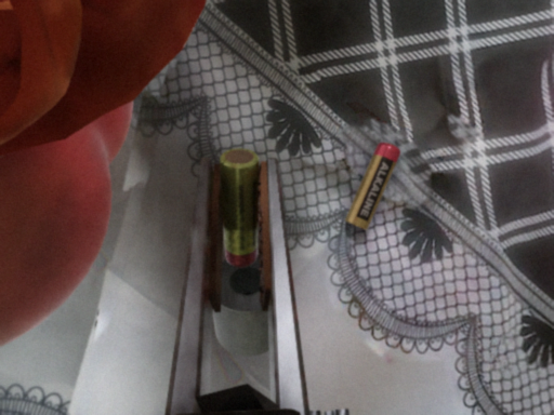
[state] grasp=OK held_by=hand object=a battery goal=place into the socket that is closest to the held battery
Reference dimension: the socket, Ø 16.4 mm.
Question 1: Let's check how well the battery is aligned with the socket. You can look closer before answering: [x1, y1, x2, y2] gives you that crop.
[150, 160, 320, 330]
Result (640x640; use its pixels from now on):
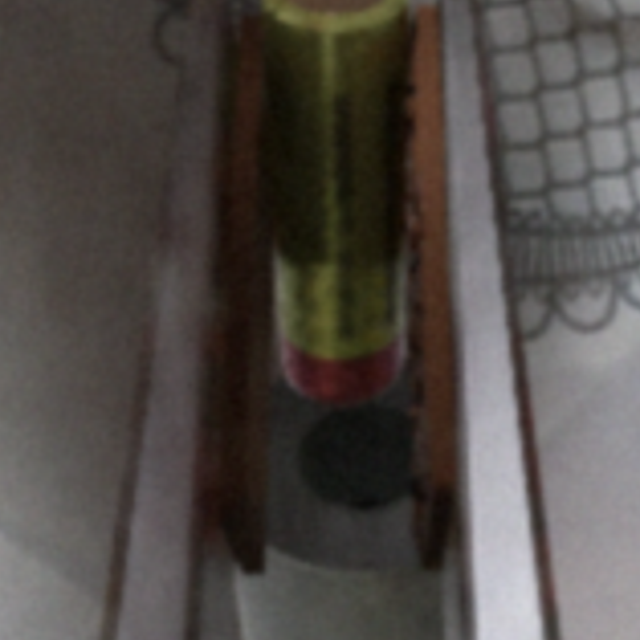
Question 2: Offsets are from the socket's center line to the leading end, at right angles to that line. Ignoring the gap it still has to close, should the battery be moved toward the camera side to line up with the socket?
No
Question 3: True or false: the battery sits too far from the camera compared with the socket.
False
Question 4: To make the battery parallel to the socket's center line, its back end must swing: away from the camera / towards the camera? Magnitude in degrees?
Towards, 1 degree
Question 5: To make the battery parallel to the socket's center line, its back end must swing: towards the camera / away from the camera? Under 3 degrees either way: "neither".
neither
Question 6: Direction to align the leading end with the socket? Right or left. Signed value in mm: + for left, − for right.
-2
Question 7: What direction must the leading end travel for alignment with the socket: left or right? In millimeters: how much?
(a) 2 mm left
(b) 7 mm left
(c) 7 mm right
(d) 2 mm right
d
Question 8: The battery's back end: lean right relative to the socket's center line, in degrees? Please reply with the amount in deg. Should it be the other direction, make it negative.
1
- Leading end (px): (343, 376)
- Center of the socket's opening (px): (365, 454)
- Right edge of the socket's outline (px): (432, 450)
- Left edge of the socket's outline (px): (296, 459)
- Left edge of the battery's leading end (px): (290, 378)
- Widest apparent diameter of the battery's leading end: 105 px
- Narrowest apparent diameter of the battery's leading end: 74 px
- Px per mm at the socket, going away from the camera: 6.3
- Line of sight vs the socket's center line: 41 degrees
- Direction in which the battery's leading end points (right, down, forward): [-0.04, 0.80, 0.59]
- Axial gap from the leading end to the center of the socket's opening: 15 mm
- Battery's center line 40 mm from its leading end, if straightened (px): (327, 85)
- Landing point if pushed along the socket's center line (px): (348, 462)
